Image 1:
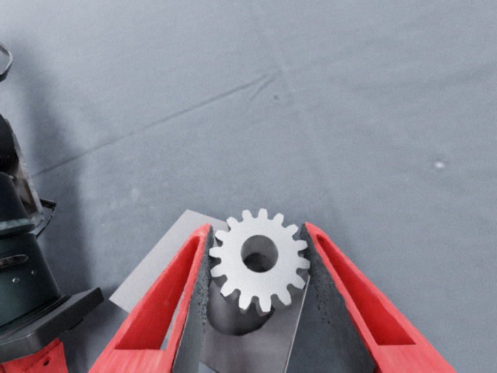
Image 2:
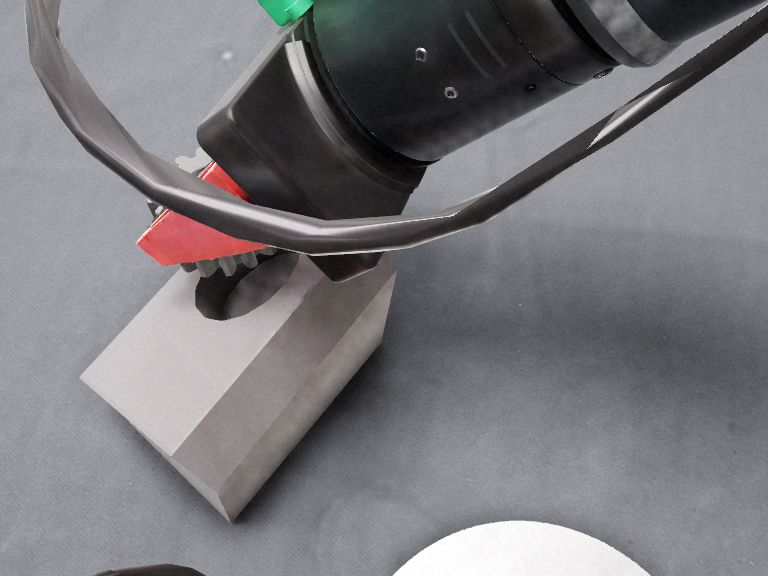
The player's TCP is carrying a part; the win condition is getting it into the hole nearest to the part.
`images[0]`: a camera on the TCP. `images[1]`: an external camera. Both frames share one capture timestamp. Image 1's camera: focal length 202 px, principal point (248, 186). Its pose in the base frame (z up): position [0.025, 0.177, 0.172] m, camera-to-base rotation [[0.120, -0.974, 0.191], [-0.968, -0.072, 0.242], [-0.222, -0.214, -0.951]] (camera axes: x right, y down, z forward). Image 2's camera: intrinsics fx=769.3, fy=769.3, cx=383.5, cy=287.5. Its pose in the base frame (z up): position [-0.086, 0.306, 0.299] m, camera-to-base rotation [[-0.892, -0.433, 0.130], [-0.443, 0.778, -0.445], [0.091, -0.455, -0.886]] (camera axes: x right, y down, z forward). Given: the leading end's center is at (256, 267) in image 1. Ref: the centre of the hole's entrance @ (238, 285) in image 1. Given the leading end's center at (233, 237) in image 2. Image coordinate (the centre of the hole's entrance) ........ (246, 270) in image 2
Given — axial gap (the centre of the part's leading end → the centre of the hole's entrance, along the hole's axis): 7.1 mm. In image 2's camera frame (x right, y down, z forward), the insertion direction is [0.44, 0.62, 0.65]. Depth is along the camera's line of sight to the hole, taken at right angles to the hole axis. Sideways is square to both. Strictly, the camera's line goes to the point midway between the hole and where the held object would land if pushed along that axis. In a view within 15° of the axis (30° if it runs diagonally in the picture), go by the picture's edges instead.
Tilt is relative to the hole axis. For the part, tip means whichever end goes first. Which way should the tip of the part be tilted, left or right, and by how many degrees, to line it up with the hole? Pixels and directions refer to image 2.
Right, 14 degrees
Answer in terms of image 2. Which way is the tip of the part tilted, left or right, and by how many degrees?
Left, 14 degrees
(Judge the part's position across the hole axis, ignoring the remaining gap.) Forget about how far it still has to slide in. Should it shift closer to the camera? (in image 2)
Yes
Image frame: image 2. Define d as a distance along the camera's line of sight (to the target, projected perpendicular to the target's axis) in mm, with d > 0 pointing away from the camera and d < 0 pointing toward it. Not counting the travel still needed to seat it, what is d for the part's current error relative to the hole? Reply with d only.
11.0
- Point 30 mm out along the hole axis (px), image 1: (228, 256)
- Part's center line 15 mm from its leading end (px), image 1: (258, 259)
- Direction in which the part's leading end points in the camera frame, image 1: [-0.02, 0.57, 0.82]
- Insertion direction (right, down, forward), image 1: [0.11, 0.74, 0.67]
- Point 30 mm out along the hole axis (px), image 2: (194, 210)
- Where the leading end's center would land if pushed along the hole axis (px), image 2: (244, 250)
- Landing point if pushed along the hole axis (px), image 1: (257, 273)
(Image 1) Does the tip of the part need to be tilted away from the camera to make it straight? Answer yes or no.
no
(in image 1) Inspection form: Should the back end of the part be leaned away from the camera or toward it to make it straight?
The back end should be leaned 15° away from the camera.
